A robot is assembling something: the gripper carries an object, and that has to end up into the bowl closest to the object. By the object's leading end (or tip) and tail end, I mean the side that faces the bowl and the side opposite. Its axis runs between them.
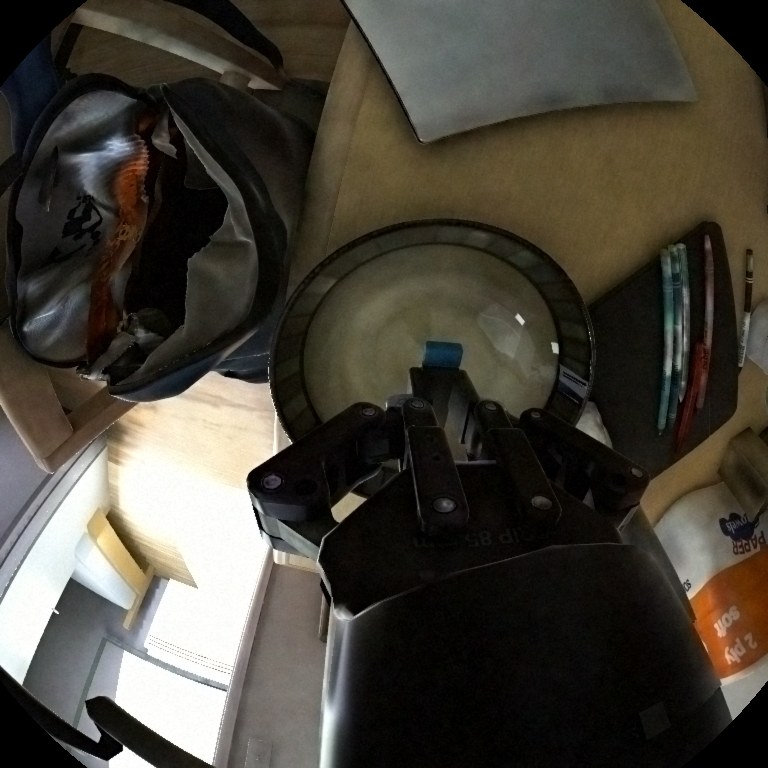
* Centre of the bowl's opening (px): (438, 400)
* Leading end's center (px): (433, 396)
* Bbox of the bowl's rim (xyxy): [274, 227, 590, 505]
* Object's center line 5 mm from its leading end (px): (433, 402)
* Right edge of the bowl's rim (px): (591, 372)
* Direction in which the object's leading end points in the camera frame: [0.03, -0.64, 0.76]
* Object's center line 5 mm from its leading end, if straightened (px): (433, 401)
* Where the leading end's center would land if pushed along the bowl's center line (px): (432, 389)

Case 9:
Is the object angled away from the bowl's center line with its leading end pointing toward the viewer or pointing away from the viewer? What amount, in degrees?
Toward, 9°

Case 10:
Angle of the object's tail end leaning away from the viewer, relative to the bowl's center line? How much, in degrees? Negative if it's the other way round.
9

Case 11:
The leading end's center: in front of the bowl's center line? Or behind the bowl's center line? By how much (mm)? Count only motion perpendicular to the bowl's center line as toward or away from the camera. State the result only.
In front, 9 mm

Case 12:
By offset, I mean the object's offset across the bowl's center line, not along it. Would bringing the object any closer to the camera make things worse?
Yes
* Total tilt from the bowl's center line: 9°
